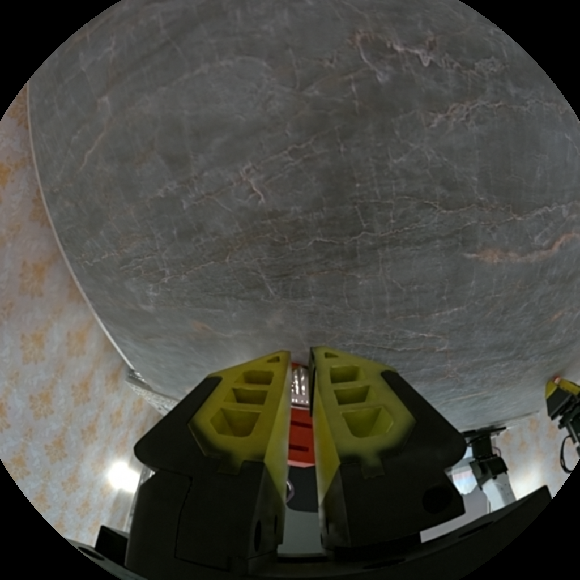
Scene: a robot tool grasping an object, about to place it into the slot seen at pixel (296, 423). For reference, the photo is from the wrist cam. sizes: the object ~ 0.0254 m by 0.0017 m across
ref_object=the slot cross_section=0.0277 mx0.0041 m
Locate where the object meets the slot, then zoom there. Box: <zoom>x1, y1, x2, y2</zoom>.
<zoom>230, 330, 390, 490</zoom>
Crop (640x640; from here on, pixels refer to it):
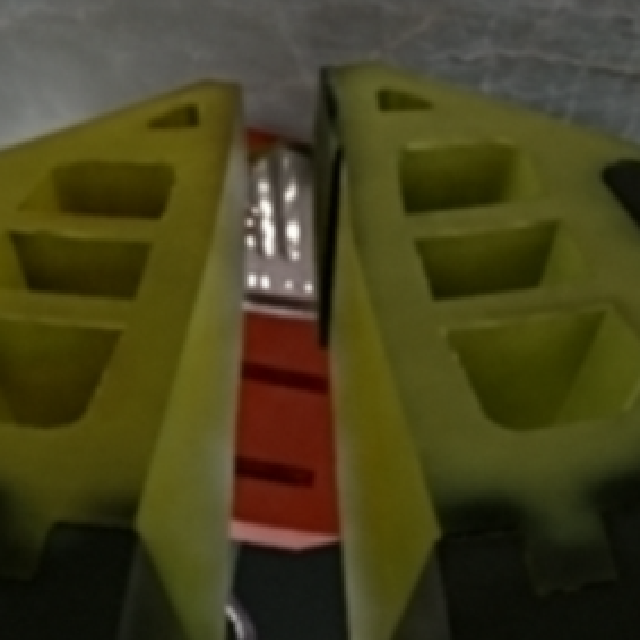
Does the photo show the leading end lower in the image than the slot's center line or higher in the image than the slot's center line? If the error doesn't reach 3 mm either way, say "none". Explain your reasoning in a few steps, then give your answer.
Leading end at (289, 310), slot at (264, 374)
Gap along the axis ≈ 57.5 mm
Pushed straight in, it lands at (218, 391)
Its miss has a component of 19.6 px toward the bottom of the picture
Scale that way ≈ 4.5 px/mm
Offset = 19.6 / 4.5 = 4.4 mm
Answer: lower
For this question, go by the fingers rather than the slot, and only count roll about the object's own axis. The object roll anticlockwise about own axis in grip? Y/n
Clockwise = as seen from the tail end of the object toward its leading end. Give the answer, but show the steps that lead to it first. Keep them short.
Across its leading end, its midline runs from (225, 301) to (355, 318)
Square in the fingers, that would run from (223, 312) to (355, 307)
So it's rolled about 10° clockwise
Answer: no
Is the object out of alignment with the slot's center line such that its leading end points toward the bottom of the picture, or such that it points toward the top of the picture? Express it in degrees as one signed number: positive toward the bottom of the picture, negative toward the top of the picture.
2
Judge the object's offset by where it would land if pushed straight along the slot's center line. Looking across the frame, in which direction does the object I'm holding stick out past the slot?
To the left.
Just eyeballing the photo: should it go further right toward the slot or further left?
It should go further right.
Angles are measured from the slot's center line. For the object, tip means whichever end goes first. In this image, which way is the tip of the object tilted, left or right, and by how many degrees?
Right, 15 degrees
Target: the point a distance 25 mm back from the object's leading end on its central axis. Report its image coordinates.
(286, 245)
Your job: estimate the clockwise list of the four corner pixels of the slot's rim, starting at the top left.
(201, 351), (329, 377), (326, 395), (197, 368)
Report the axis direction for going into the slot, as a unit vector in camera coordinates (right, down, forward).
[-0.21, 0.72, 0.67]
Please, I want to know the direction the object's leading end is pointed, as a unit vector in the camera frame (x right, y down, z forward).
[0.06, 0.76, 0.65]
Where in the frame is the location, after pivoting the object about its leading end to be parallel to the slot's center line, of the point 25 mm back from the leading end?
(339, 252)
